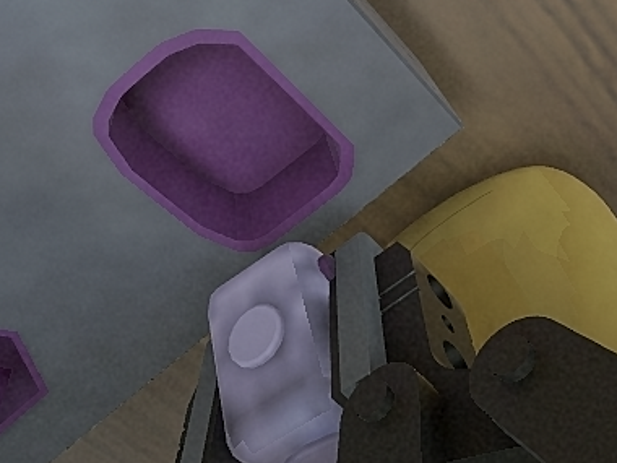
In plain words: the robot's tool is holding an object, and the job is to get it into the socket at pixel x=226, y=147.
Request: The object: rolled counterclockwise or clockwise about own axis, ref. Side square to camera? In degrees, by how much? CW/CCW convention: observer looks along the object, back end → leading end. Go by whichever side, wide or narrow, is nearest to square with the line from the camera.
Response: 31.1° counterclockwise
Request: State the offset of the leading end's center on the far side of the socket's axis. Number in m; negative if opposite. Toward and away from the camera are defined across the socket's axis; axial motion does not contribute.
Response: 0.0249
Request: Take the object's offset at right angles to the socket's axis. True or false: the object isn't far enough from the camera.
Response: False
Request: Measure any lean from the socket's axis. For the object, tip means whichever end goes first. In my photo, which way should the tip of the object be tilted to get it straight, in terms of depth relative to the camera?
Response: Away from the camera
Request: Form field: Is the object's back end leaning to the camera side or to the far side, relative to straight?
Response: The back end leans 13.2° to the far side.
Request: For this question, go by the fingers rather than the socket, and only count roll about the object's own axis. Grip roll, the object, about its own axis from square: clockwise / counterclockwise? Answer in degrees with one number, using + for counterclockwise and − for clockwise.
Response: -0.4
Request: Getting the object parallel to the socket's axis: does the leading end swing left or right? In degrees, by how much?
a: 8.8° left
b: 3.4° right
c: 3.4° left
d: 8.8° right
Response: b
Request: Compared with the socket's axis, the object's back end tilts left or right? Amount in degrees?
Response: 3.4° right
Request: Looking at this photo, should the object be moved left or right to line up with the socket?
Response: It should be moved left.
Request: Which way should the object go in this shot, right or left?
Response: It should go left.
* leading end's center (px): [302, 294]
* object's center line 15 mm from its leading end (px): [318, 363]
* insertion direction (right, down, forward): [-0.14, -0.47, 0.87]
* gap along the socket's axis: 0.0136 m
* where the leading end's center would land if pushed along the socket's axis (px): [294, 251]
